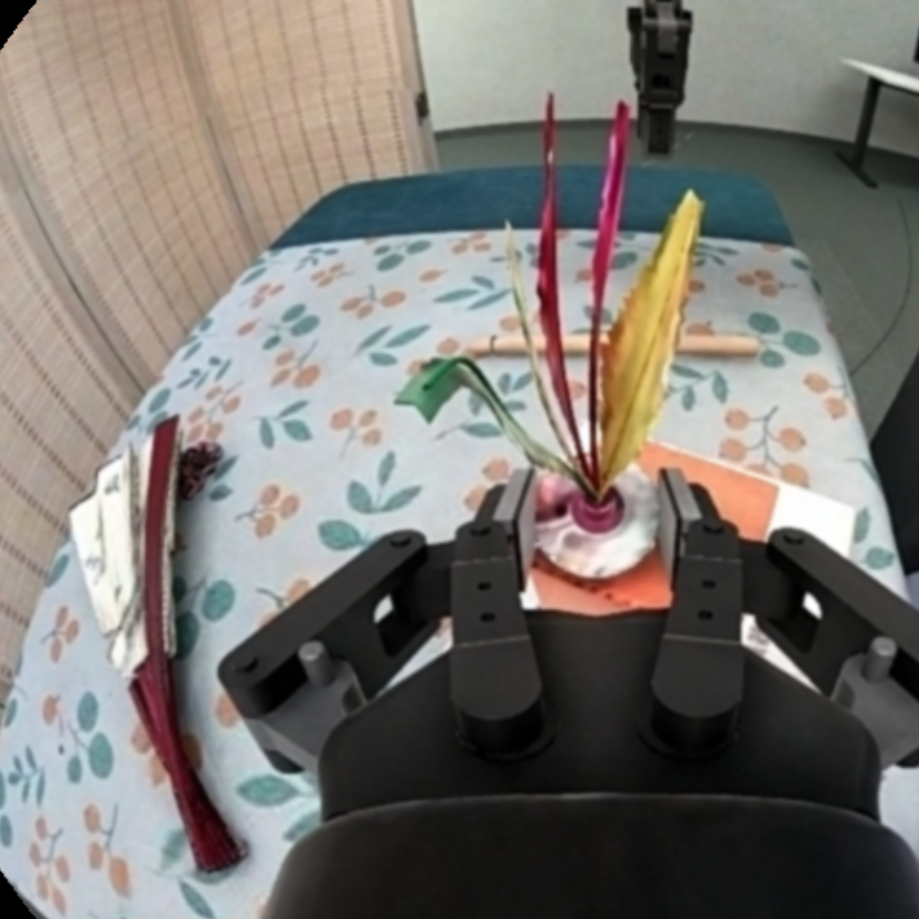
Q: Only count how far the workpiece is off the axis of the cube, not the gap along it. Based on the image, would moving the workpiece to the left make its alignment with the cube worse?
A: Yes
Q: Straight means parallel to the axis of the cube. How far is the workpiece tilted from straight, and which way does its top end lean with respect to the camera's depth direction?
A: 10 degrees, top end toward the camera
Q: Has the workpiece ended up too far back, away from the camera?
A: No
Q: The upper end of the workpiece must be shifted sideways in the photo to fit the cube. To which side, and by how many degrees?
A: Left, 2°
